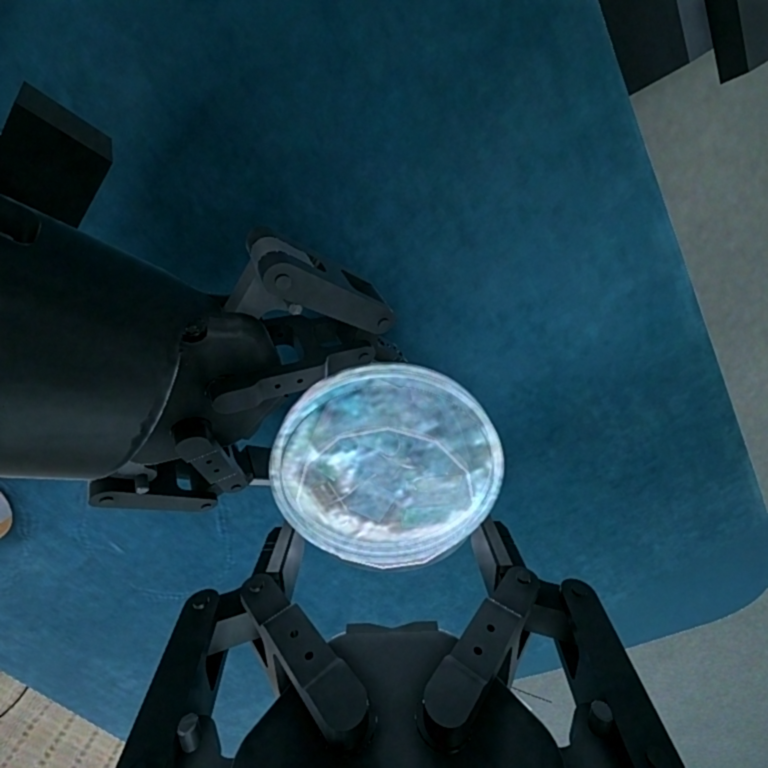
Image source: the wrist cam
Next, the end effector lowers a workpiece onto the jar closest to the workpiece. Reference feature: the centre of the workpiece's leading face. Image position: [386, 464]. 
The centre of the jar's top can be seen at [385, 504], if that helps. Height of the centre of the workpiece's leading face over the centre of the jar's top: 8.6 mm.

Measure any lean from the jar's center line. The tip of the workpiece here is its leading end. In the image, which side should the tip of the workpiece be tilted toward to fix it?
Right
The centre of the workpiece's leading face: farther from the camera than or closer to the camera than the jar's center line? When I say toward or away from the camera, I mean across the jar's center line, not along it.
closer
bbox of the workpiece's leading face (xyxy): [276, 362, 495, 543]
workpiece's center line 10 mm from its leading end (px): [387, 478]
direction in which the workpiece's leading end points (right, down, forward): [-0.02, -0.42, 0.91]
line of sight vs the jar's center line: 43 degrees
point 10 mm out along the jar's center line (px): [384, 519]
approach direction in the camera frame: [0.04, -0.41, 0.91]
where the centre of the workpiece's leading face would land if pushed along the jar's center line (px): [387, 453]
